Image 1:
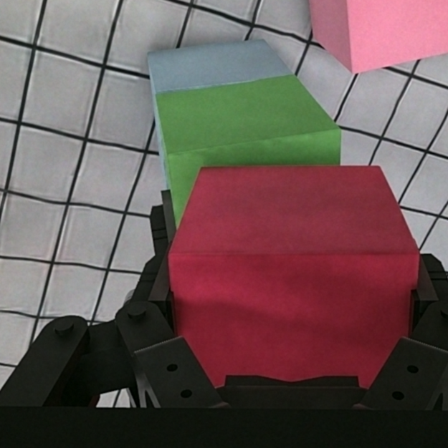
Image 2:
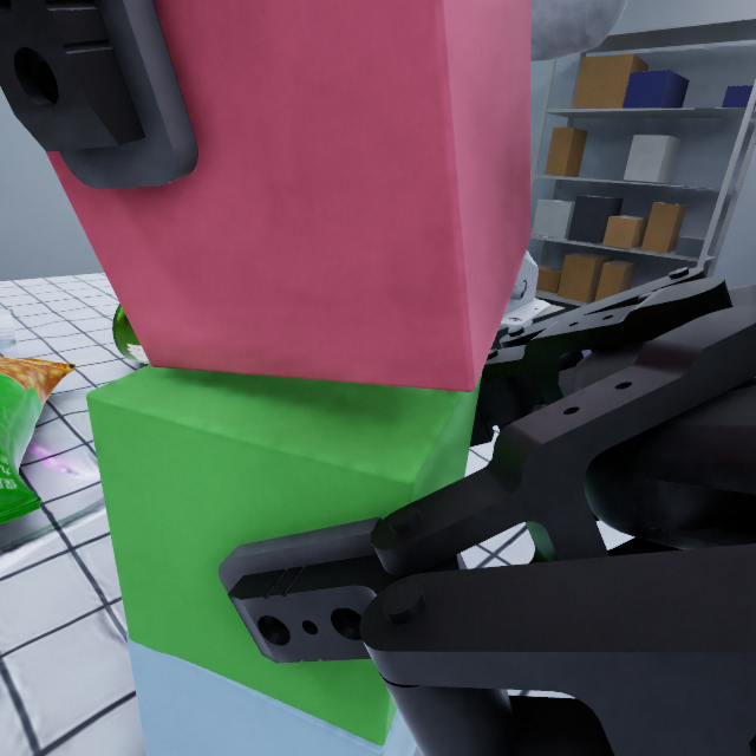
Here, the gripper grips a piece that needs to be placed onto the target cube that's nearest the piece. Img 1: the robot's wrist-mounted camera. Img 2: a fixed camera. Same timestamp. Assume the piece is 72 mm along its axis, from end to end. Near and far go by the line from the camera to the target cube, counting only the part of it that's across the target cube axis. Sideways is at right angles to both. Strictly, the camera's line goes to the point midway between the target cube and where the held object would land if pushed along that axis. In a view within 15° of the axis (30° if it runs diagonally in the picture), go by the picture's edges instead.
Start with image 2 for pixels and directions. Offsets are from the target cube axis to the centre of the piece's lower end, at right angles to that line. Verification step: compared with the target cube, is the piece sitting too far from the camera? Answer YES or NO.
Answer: YES

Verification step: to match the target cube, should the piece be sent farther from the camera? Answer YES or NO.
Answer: NO

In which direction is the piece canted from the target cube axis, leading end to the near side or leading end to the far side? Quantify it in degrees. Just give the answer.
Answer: far side, 10°

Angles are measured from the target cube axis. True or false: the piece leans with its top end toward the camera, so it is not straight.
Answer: True

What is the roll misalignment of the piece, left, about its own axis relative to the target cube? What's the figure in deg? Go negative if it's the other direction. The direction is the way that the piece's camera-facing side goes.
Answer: 2

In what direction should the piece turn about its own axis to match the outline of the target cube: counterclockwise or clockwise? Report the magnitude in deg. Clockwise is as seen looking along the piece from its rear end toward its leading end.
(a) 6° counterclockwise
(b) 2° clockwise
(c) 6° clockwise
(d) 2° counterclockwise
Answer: d

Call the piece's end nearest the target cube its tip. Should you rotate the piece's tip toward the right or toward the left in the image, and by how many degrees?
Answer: Toward the left, 15°

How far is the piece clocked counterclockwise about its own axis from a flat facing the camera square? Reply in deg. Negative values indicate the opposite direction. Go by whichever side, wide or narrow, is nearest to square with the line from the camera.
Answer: -29

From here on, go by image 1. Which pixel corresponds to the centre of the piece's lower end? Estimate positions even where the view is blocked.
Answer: (290, 245)

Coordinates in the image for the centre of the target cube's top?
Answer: (261, 213)

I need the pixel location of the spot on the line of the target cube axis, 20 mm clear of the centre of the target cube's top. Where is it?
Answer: (272, 240)

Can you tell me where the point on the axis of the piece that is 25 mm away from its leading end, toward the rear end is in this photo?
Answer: (290, 277)

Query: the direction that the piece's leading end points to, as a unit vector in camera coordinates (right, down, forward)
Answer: [0.05, -0.34, 0.94]

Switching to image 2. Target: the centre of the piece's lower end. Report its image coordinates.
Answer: (361, 297)

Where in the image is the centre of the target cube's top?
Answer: (318, 366)

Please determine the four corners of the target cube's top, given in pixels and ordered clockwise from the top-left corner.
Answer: (80, 391), (273, 310), (486, 349), (413, 481)

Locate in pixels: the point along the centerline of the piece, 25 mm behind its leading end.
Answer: (338, 190)

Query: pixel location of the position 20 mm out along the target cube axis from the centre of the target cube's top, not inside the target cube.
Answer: (321, 284)

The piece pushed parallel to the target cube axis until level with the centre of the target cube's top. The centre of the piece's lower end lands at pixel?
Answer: (357, 361)

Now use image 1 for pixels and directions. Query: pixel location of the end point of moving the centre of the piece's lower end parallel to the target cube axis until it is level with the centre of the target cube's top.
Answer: (280, 223)

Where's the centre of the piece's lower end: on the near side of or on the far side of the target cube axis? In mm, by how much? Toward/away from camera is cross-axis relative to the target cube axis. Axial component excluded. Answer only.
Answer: far side, 8.8 mm

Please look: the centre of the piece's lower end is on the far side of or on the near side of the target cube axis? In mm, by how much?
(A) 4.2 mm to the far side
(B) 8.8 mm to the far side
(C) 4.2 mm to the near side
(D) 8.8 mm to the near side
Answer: B

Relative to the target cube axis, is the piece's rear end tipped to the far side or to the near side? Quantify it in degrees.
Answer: near side, 14°
